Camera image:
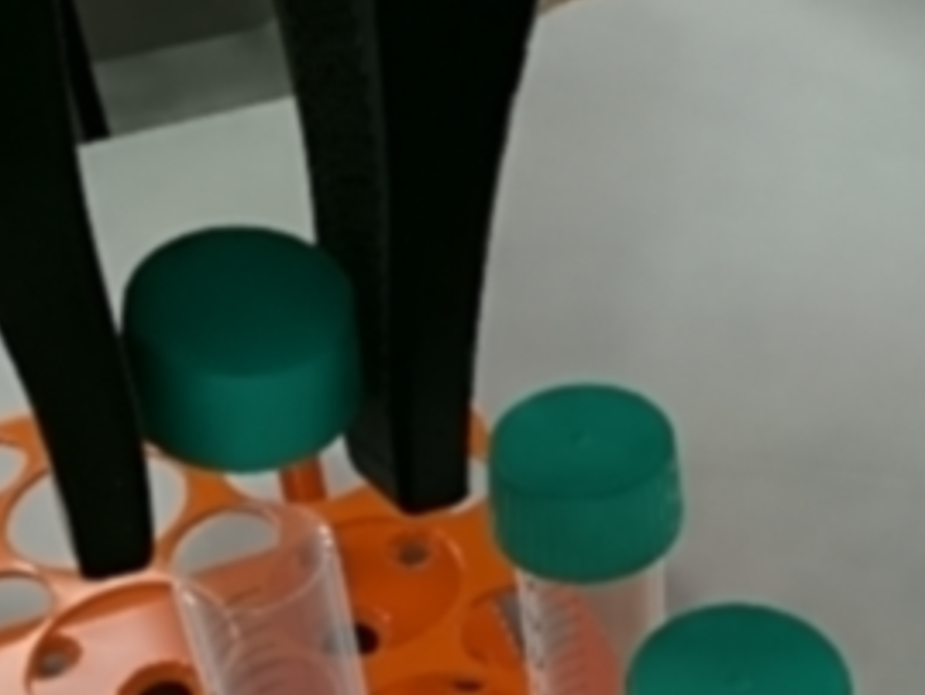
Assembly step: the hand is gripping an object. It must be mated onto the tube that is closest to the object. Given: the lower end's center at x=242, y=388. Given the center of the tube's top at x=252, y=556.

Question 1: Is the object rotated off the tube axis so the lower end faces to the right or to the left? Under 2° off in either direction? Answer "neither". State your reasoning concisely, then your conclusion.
Lower end at x=242, y=388
10 mm back along its center line: x=240, y=307
If it were straight, that would be at x=220, y=297
The difference has a component of 17.0 px to the right
At about 11.71 px/mm, that's 17.0 / 11.71 = 1.5 mm
Its top leans asin(1.5 / 10) = 9° that way, so its lower end points to the left
Answer: Left

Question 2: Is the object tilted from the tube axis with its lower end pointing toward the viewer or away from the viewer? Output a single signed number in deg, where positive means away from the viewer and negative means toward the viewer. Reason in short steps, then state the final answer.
If it were straight, the object would be seen about 54° from end-on
It's seen about 44° from end-on
Its top leans 54 - 44 = 10° toward the viewer, so its lower end points away from the viewer
Answer: 10
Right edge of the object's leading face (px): x=357, y=373
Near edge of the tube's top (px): x=266, y=613
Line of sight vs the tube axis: 48°
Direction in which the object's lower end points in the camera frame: [-0.12, 0.66, 0.74]
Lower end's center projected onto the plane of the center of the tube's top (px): x=280, y=548
